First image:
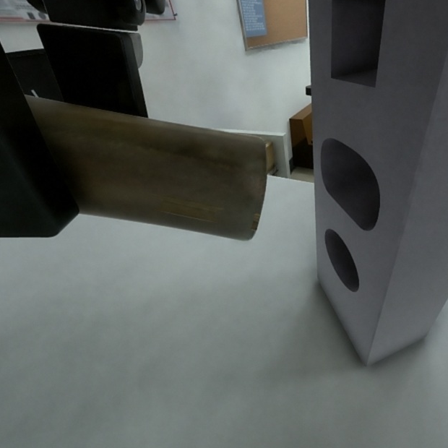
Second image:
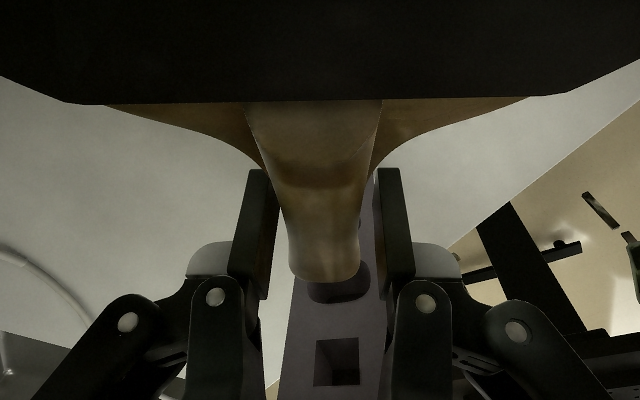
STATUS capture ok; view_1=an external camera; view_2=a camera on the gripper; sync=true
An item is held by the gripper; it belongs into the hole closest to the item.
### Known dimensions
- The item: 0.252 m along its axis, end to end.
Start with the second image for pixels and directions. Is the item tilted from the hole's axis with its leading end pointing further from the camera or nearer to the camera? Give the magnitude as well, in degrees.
Further, 24 deg
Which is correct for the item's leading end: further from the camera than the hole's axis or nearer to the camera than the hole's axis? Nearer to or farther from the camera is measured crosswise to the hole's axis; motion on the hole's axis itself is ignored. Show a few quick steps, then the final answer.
The second image: leading end at [324, 255], hole at [338, 279]
The first image: leading end at [259, 186], hole at [344, 182]
Let g be the gap along the axis, d the offset away from the second image's camera, and s the offset to the right in the second image
s ≈ -2.3 mm
In the second image it looks 12.5 mm out along the axis: 0.62 g + 0.78 d + 0.01 s = 12.5
In the first image it looks 24.2 mm out along the axis: 0.89 g + 0.17 d + 0.43 s = 24.2
Solving: g = 29.8 mm, d = -7.6 mm
Answer: Nearer
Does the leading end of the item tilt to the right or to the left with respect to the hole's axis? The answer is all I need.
Left
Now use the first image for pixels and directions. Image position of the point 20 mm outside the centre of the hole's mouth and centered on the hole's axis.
[292, 198]
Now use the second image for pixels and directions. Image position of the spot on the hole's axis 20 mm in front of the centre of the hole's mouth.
[329, 256]
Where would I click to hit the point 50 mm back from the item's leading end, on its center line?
[321, 204]
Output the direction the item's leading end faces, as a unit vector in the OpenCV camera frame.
[0.03, 0.50, 0.87]
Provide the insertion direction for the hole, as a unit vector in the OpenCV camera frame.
[0.26, 0.75, 0.61]
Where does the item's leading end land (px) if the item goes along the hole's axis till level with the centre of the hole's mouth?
[338, 292]
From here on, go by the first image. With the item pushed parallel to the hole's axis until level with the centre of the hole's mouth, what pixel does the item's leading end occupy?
[344, 162]
